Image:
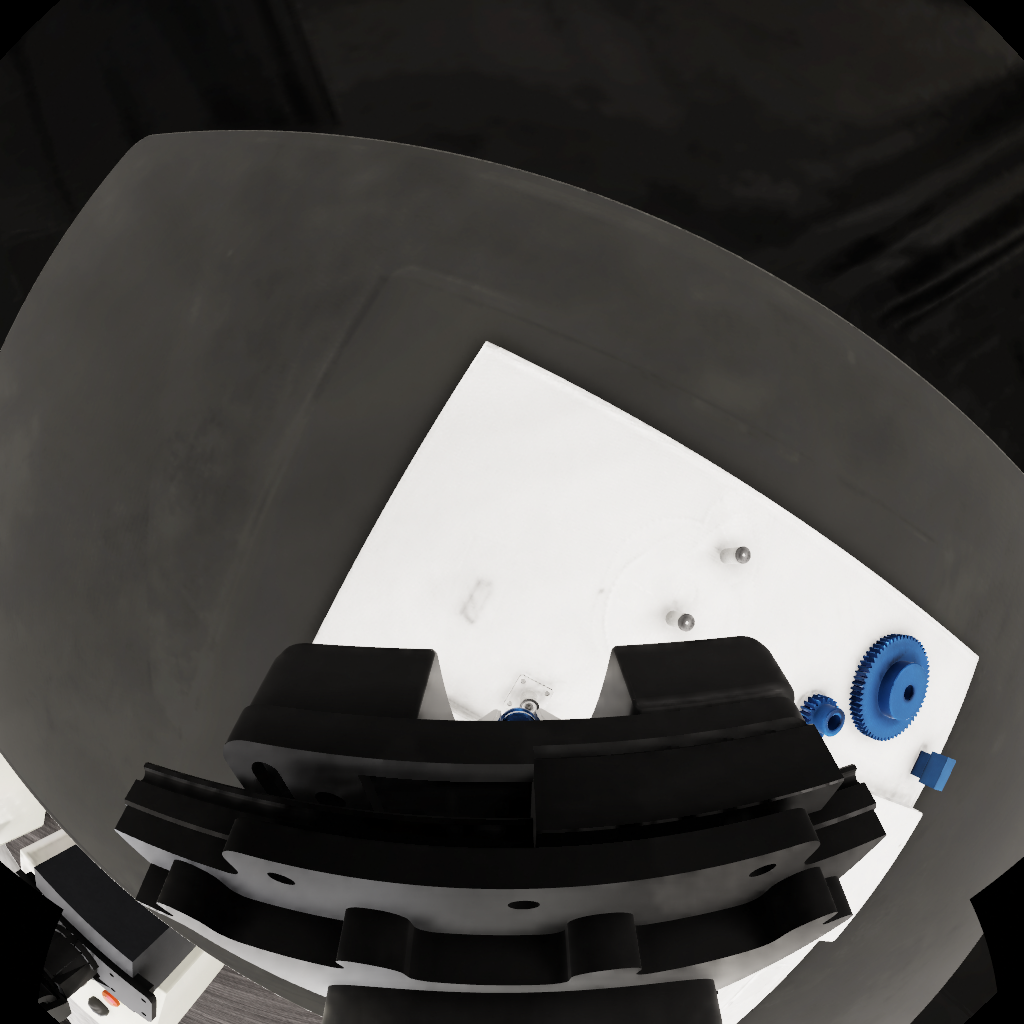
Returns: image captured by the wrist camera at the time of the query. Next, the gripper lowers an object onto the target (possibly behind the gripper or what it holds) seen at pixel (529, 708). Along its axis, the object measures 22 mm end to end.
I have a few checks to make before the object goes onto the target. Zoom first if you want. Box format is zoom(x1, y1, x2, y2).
zoom(480, 670, 580, 770)
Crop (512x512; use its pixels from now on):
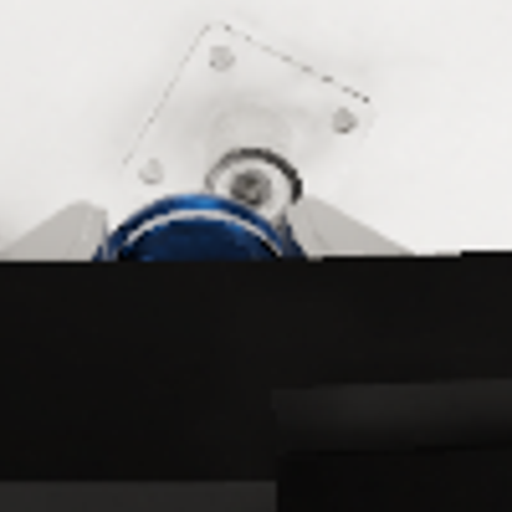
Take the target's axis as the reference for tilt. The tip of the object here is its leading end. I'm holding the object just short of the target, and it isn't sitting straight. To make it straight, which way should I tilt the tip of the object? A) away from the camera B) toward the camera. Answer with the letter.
B
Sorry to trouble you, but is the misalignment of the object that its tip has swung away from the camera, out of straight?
Yes
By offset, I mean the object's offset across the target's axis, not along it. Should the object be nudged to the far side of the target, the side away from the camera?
Yes
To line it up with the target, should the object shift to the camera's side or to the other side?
the other side
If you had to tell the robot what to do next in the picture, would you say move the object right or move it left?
I'd say move it right.
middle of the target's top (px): (252, 197)
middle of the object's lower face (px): (196, 288)
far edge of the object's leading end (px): (201, 385)
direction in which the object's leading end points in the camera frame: [0.00, 0.33, 0.95]
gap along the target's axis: 2.9 cm
